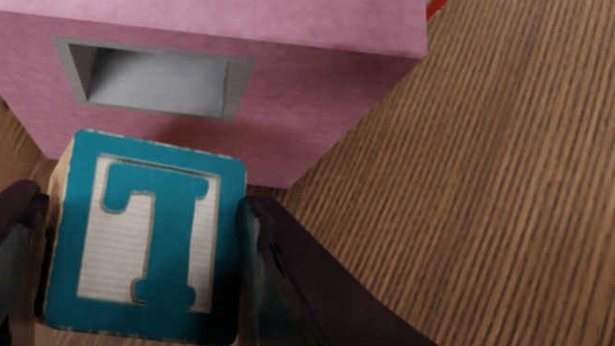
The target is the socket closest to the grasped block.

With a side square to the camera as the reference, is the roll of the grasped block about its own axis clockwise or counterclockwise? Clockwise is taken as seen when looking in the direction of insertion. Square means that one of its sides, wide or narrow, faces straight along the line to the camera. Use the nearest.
Clockwise
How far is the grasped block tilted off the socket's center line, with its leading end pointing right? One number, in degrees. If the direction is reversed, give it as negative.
-1
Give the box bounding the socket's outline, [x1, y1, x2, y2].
[67, 43, 239, 117]
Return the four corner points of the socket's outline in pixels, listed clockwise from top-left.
(67, 43), (239, 63), (221, 117), (87, 101)
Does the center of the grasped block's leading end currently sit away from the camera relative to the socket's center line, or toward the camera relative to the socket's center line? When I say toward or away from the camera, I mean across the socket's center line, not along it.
Toward
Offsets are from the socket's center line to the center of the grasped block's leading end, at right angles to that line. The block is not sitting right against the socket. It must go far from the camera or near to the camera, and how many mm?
Far from the camera, by 3.9 mm.
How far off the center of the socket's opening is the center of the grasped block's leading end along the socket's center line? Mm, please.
17.5 mm
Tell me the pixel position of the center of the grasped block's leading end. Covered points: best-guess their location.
(141, 162)
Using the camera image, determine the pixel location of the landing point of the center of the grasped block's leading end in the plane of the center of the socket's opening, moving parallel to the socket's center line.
(153, 77)
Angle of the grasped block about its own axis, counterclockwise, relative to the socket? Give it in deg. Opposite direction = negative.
-17
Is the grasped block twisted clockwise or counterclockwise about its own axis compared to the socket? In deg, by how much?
Clockwise, 17°
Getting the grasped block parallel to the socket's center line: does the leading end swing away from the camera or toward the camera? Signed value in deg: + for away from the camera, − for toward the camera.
-1
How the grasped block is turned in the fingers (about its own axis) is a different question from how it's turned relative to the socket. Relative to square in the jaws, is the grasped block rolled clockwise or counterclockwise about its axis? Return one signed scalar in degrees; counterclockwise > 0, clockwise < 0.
-15
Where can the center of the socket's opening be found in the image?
(153, 84)
